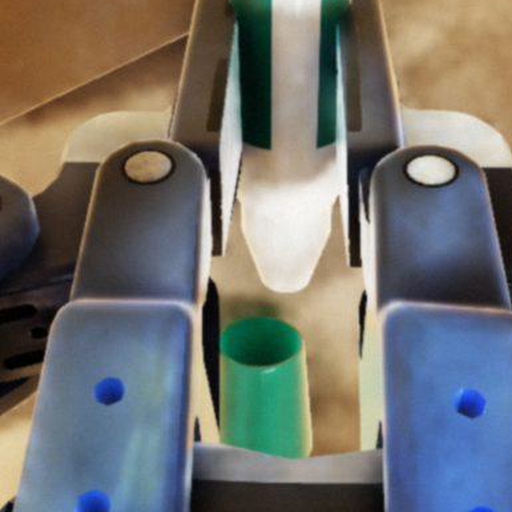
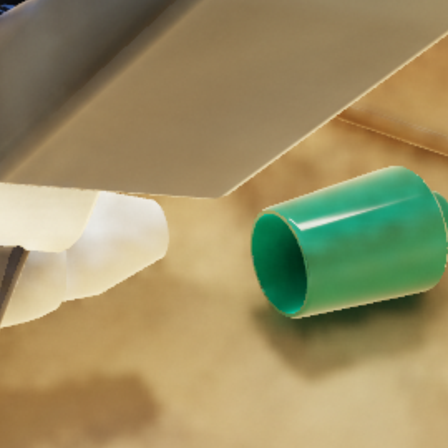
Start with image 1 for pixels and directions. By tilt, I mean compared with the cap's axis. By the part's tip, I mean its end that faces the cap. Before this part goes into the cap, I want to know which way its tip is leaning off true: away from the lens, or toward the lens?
Away from the lens
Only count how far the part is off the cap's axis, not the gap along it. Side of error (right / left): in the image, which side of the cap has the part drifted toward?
Right
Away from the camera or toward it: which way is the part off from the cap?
toward
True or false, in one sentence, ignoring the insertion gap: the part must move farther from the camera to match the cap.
True, it must move farther from the camera.
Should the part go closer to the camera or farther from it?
Farther
